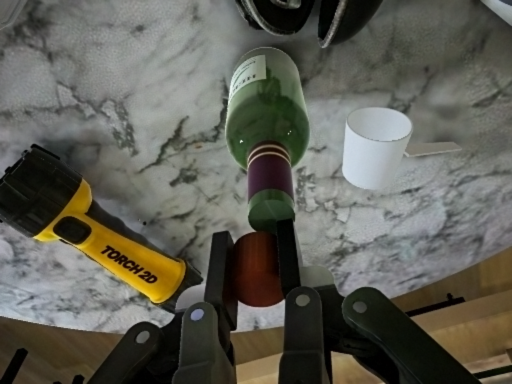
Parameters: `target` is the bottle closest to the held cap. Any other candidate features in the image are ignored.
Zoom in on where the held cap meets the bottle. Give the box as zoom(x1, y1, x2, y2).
zoom(170, 170, 310, 310)
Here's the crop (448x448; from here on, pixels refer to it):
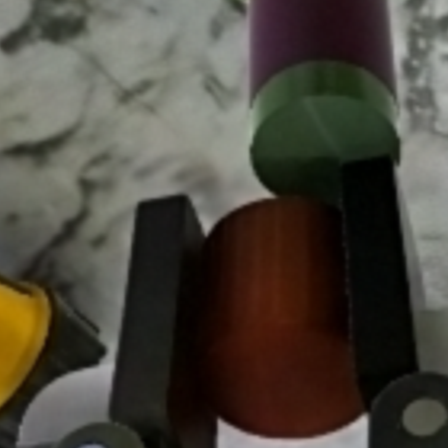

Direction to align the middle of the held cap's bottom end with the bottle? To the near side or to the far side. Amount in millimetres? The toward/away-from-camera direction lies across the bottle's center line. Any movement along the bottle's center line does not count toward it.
Near side, 13.4 mm
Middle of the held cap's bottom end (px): [287, 258]
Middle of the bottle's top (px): [325, 154]
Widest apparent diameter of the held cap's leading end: 173 px
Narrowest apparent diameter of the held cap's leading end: 122 px
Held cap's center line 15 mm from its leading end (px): [288, 342]
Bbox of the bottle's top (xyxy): [249, 94, 401, 210]
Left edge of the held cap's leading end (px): [201, 260]
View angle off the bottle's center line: 40°
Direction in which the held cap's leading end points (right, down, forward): [0.00, -0.61, 0.80]
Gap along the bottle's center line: 6.0 mm
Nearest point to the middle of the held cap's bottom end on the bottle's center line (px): [327, 184]
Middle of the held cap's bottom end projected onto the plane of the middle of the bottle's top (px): [287, 227]
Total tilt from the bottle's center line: 1°
